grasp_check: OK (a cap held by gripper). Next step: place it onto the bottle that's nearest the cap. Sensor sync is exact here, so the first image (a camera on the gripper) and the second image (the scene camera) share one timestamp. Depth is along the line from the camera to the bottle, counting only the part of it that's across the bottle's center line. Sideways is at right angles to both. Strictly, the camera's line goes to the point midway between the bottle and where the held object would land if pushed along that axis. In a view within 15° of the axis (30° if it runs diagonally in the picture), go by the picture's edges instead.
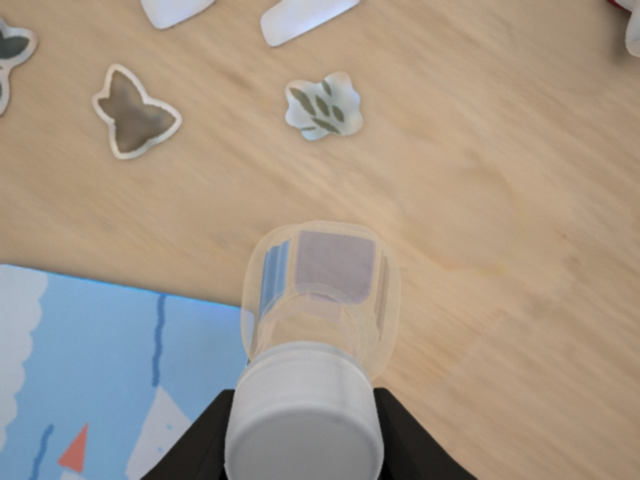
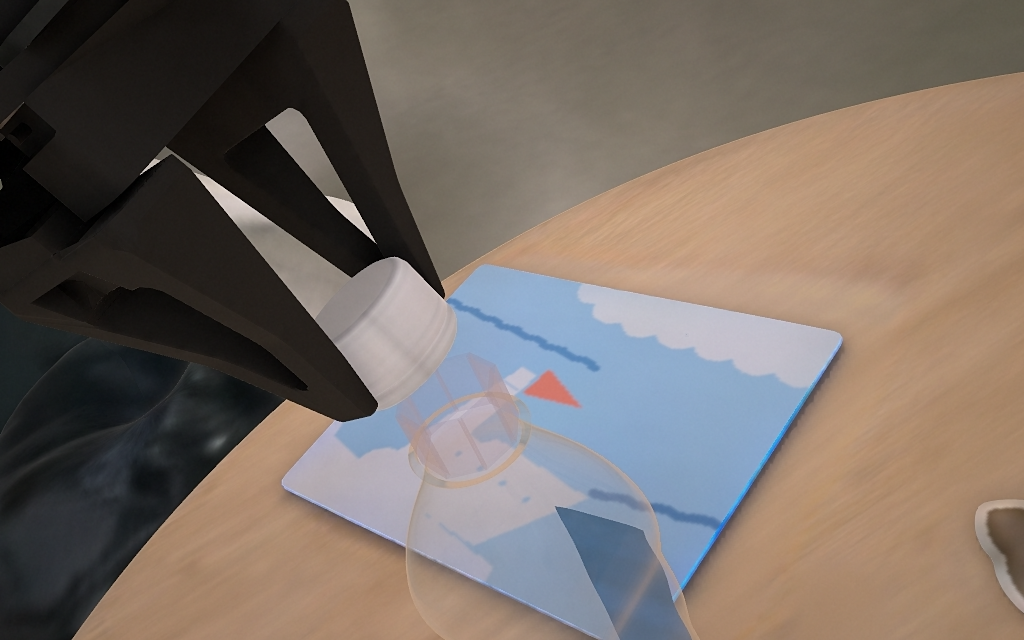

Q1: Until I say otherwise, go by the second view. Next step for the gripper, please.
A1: Swing the cap's tail end 17° right and 12° toward the camera, pivoting on its leading end. Move the cap 4 mm right and 4 mm toward the camera. Then guide it straight on.

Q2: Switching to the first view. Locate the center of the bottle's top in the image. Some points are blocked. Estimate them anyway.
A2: (305, 356)

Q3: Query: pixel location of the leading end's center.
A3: (304, 390)

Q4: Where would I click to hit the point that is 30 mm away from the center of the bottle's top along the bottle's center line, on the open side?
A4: (289, 406)

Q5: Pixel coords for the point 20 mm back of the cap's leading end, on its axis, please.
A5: (303, 461)

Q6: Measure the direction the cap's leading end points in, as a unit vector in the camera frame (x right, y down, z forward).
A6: [-0.03, -0.40, 0.91]

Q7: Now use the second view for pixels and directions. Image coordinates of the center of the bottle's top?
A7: (445, 390)

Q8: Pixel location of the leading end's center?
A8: (412, 363)

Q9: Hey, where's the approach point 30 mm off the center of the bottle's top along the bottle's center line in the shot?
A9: (395, 295)

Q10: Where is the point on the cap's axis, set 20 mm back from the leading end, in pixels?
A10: (353, 308)

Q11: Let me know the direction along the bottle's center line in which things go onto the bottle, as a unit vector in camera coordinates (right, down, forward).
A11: [0.34, 0.75, 0.56]

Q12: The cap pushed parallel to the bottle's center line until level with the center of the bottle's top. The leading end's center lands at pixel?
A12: (426, 390)

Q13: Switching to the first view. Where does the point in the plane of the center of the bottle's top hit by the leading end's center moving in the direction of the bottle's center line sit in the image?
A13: (307, 376)
